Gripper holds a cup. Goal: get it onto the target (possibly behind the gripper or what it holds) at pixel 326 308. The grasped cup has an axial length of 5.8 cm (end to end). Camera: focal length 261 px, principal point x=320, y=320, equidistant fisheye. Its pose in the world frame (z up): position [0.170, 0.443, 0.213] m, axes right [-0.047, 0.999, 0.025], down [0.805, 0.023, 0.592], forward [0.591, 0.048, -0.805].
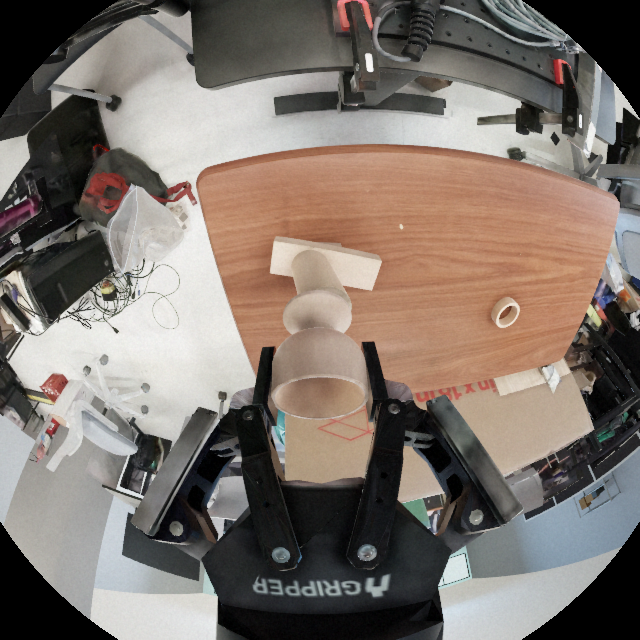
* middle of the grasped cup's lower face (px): x=317, y=315
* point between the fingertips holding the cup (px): x=318, y=353
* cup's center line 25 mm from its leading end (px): x=318, y=347
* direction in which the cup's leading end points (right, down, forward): [-0.03, -0.71, 0.70]
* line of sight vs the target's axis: 34 degrees
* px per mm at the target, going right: 1.6
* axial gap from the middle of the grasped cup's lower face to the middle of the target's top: 5.1 mm
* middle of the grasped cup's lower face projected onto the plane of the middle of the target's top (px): x=317, y=310
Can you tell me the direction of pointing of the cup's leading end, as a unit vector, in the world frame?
[-0.16, -0.01, -0.99]
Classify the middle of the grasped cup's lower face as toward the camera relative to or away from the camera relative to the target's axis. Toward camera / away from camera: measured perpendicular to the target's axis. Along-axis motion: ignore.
away
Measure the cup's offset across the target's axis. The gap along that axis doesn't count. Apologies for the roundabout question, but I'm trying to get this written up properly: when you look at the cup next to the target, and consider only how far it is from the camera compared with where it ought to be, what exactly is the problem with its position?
It's too far from the camera
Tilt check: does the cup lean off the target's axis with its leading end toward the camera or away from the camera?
toward
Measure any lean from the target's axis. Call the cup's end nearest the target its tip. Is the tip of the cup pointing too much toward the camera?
Yes
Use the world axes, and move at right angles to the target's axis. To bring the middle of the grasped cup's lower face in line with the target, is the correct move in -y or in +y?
+y
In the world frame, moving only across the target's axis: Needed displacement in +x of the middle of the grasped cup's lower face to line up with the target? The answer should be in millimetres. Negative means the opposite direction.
-1.9
